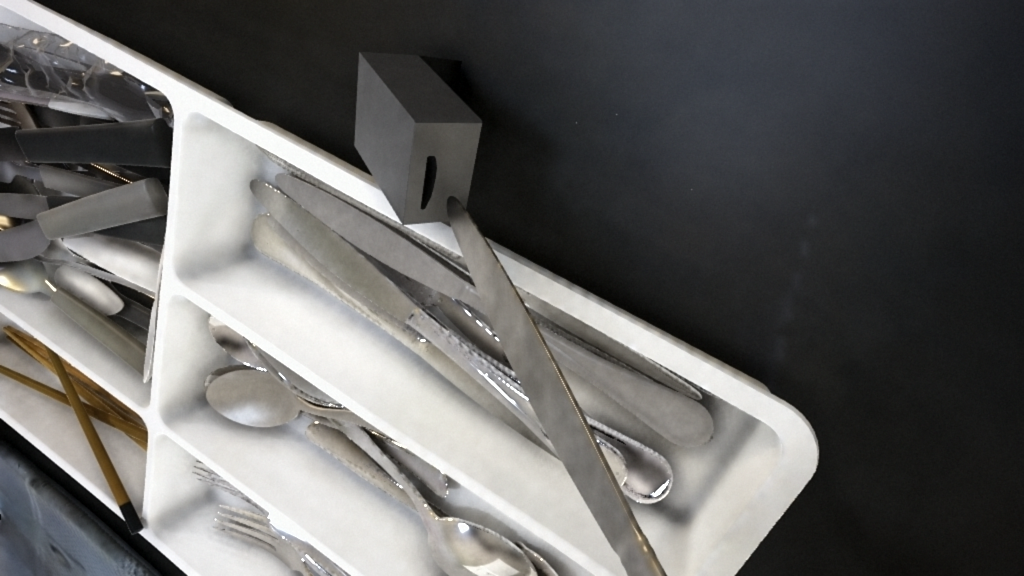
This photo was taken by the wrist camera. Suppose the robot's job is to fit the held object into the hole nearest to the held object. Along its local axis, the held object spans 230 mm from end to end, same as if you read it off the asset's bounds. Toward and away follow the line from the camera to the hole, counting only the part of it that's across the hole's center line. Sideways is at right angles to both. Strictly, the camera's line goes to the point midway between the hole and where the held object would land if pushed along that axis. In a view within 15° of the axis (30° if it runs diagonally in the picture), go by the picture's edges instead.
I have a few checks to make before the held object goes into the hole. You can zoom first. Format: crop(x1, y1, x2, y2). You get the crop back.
crop(350, 140, 570, 360)
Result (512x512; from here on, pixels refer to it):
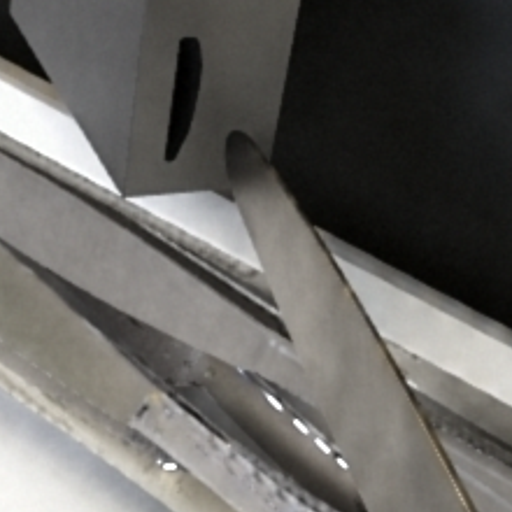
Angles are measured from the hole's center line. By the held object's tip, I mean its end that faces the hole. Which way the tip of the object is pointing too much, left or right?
It points too much to the right.
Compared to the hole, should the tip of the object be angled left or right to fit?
Left.
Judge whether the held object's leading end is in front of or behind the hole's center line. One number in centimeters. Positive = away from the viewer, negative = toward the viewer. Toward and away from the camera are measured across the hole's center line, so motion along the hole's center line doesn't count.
+0.8
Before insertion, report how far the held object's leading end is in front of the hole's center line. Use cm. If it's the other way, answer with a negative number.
-0.8
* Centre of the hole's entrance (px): [184, 101]
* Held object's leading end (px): [228, 141]
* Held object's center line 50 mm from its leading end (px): [365, 392]
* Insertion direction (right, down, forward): [-0.45, -0.62, 0.65]
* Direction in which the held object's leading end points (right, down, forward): [-0.37, -0.65, 0.66]
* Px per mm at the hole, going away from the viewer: 6.3
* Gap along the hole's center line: 0.2 cm
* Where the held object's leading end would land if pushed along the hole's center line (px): [221, 132]
